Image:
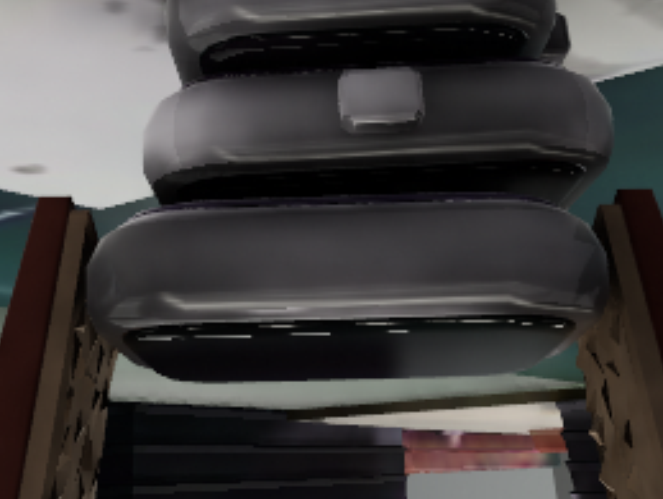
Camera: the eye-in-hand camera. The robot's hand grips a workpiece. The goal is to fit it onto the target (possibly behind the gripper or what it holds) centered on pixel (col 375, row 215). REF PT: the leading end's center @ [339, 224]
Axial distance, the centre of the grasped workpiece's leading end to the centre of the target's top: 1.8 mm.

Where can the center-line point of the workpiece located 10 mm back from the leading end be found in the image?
[344, 319]

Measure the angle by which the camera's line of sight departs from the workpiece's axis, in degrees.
76°

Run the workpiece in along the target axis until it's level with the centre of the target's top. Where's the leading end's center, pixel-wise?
[338, 208]

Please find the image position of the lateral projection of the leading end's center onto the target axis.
[376, 231]

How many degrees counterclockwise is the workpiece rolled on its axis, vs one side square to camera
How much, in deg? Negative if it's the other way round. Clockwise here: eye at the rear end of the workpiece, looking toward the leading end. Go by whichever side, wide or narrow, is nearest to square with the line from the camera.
-1

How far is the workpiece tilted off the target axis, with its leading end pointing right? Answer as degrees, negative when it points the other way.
1

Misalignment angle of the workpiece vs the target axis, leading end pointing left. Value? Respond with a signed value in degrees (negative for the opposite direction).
-1

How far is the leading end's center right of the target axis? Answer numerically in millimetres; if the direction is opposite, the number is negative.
-4

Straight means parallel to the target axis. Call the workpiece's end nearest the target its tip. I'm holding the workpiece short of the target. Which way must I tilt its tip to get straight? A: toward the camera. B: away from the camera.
A

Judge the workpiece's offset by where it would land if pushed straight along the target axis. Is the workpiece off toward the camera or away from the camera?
toward the camera

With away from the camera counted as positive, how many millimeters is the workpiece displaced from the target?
-5 mm
